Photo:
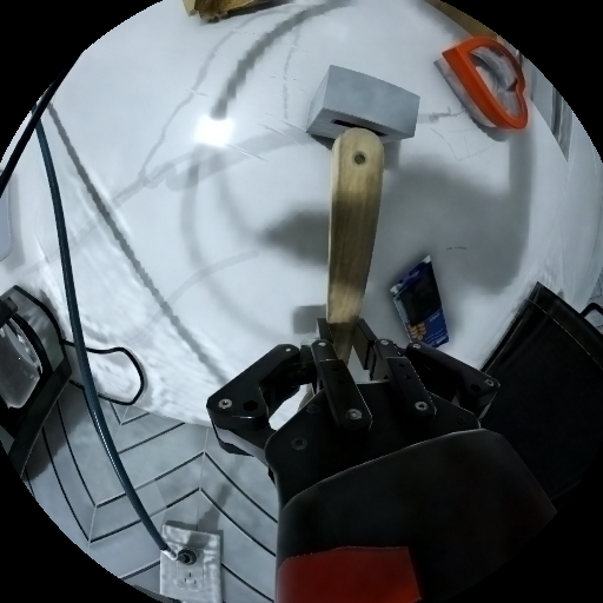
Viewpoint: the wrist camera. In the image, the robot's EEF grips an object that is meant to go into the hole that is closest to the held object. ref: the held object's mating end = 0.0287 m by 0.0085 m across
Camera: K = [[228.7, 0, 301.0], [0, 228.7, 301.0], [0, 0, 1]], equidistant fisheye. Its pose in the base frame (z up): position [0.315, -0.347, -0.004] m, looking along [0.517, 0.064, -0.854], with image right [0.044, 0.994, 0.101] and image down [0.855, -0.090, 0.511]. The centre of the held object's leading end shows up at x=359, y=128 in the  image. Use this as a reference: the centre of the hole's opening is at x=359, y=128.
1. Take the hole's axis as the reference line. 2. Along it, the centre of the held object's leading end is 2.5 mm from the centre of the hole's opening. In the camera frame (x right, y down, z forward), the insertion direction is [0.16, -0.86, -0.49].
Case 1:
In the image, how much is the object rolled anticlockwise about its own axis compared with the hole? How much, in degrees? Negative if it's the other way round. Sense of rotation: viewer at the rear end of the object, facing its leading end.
5
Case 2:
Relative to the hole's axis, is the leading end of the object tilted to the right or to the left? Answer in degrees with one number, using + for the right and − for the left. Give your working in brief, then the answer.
Leading end at x=359, y=128
50 mm back along its center line: x=354, y=213
If it were straight, that would be at x=342, y=212
The difference has a component of 11.7 px to the right
At about 1.75 px/mm, that's 11.7 / 1.75 = 6.7 mm
Its rear end leans asin(6.7 / 50) = 8° that way, so its leading end points to the left
Answer: -8
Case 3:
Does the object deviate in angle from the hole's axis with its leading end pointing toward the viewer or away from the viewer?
Toward
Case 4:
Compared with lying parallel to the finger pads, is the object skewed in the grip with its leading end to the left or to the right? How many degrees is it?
0°
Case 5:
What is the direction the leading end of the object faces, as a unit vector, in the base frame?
[-1.00, 0.06, 0.01]
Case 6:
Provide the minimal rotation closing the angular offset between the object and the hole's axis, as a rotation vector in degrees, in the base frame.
[0, 0, -8]
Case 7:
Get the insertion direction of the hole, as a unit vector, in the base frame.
[-0.98, 0.20, 0.00]
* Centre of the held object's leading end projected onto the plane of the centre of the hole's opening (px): x=359, y=124
